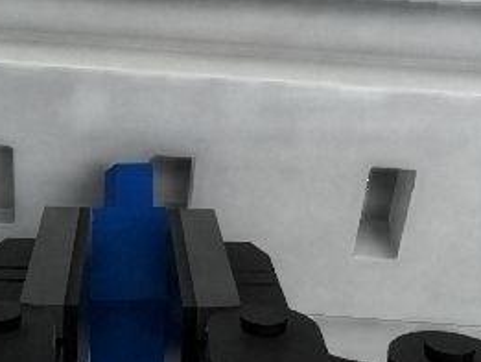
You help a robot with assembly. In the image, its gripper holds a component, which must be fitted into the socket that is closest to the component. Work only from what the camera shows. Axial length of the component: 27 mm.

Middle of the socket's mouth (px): (161, 201)
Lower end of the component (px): (129, 195)
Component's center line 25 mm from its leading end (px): (128, 329)
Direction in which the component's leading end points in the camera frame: [-0.01, -0.70, 0.71]
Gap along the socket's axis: 3.0 mm
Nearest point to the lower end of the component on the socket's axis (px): (160, 212)
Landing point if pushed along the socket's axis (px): (130, 184)
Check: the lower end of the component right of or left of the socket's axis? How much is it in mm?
Left, 5.4 mm
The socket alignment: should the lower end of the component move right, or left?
Right
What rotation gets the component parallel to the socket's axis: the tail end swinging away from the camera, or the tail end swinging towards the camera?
Towards
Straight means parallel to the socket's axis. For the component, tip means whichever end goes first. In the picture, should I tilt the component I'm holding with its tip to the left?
No
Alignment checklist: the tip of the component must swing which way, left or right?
right
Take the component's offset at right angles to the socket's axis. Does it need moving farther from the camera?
Yes.
